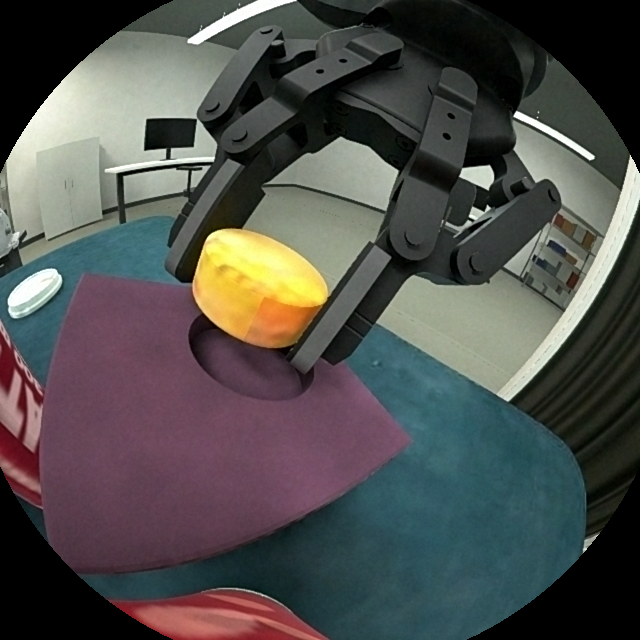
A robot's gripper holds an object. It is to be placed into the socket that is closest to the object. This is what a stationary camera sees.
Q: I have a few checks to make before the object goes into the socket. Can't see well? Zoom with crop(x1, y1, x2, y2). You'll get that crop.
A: crop(70, 150, 370, 450)
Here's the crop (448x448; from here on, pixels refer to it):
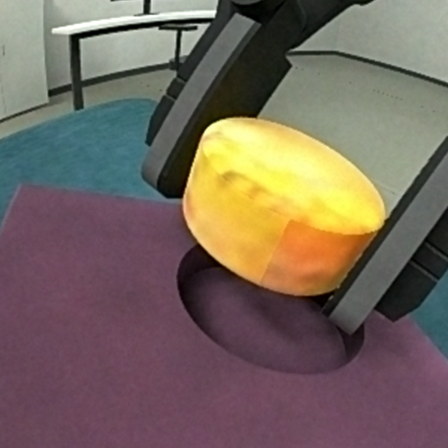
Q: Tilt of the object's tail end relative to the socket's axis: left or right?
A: Right
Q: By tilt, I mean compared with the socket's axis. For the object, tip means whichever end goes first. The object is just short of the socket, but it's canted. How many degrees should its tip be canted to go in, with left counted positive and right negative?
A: -2.5°
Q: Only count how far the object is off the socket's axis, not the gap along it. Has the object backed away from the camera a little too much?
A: Yes
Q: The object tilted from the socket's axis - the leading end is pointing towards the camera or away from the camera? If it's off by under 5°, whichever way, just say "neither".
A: Away
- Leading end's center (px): (271, 228)
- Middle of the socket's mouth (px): (275, 293)
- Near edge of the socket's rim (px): (252, 363)
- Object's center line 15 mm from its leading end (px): (300, 169)
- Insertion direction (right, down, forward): [-0.47, 0.80, 0.38]
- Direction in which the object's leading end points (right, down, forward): [-0.51, 0.71, 0.49]
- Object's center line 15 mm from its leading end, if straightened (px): (299, 165)
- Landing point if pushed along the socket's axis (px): (252, 274)
